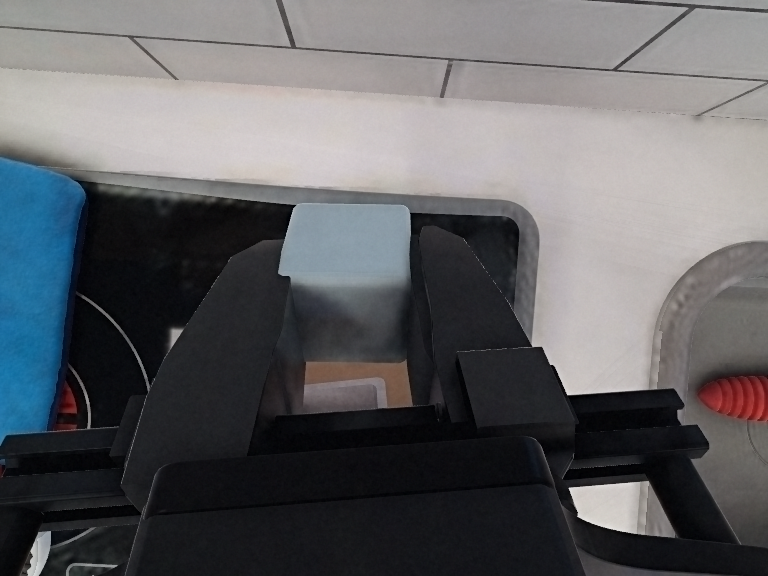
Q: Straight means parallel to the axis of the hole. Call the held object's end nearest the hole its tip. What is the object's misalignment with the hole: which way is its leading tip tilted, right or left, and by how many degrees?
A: Left, 2 degrees
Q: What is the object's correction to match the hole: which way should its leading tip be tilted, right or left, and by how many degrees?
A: Right, 2 degrees
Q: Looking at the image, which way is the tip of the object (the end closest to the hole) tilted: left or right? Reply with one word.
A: left
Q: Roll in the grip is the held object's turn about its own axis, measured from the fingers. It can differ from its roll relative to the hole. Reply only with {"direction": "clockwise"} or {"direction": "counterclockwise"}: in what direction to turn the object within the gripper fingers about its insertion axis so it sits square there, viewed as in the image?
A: {"direction": "counterclockwise"}
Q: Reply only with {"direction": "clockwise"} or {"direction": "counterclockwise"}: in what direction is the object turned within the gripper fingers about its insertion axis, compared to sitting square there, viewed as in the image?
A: {"direction": "clockwise"}
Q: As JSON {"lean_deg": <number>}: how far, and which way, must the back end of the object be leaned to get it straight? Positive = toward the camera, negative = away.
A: {"lean_deg": -12}
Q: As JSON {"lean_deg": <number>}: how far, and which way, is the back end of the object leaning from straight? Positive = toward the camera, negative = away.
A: {"lean_deg": 12}
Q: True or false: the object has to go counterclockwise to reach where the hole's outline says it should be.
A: True.
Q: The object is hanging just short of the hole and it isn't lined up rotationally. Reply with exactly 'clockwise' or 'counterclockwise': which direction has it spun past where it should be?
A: clockwise
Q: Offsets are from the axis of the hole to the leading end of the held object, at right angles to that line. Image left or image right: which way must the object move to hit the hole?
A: Image left
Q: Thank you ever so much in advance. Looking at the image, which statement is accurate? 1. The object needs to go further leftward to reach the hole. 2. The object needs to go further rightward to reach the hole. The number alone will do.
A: 1
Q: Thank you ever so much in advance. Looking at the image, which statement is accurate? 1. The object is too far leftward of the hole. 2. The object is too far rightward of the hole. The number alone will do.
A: 2
